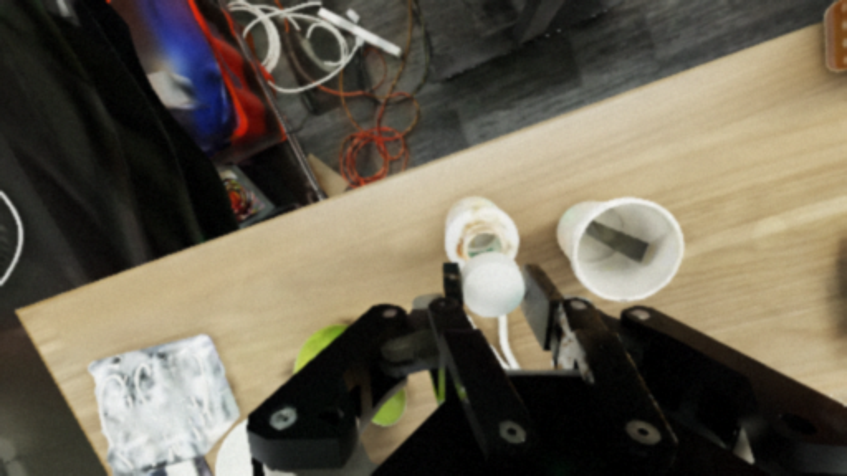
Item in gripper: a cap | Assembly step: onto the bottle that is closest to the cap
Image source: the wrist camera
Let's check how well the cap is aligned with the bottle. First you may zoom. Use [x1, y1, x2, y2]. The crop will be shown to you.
[420, 200, 590, 370]
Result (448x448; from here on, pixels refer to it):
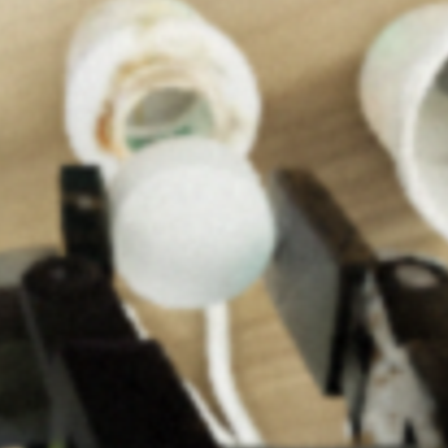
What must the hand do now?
Swing the cap's rear end 3° left and 11° toward the top of the picture, pivoting on its leading end. Shift the cap 0.6 mm right and 5.9 mm toward the top of the picture. Then slide it straight on.
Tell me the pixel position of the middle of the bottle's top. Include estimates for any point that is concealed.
x=171, y=134
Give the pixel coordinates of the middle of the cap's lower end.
x=182, y=207
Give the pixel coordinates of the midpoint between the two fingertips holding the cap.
x=177, y=214
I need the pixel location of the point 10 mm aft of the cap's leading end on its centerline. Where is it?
x=191, y=237
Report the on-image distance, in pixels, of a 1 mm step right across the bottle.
5.1
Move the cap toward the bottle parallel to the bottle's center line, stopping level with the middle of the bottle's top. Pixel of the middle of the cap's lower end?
x=167, y=163
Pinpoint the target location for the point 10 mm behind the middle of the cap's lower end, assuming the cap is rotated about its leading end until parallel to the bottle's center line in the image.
x=189, y=226
